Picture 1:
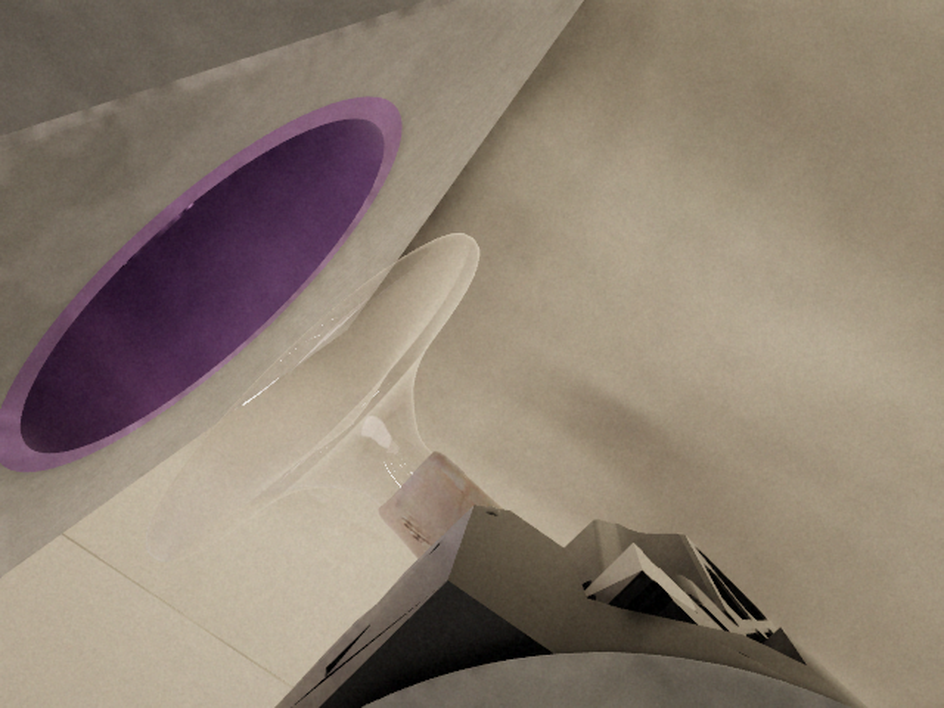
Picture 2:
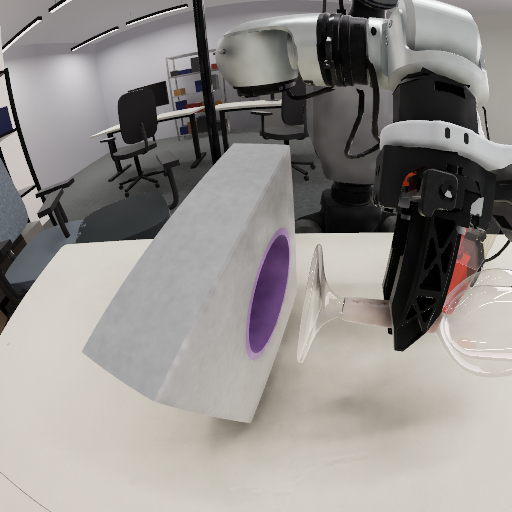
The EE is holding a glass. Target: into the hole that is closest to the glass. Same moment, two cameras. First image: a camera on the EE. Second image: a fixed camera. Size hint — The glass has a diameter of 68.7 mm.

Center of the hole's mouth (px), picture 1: (220, 292)
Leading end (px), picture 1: (320, 394)
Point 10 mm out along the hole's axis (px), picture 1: (264, 336)
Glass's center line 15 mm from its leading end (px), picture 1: (387, 460)
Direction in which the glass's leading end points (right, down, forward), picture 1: [-0.72, -0.69, 0.11]
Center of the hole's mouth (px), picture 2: (272, 294)
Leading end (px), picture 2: (309, 303)
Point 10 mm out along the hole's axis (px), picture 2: (288, 298)
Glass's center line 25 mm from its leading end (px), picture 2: (352, 309)
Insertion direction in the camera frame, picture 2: [-0.93, -0.18, 0.32]
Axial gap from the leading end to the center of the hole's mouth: 22.7 mm
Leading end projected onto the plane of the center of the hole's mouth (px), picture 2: (272, 295)
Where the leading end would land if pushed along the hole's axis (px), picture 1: (220, 292)

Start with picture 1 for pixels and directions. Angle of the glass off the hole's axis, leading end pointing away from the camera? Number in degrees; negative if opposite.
4

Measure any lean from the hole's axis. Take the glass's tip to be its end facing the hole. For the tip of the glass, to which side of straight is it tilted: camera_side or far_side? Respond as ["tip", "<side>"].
["tip", "far_side"]

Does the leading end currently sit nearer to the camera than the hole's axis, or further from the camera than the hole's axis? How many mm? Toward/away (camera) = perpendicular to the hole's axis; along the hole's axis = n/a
0.2 mm further
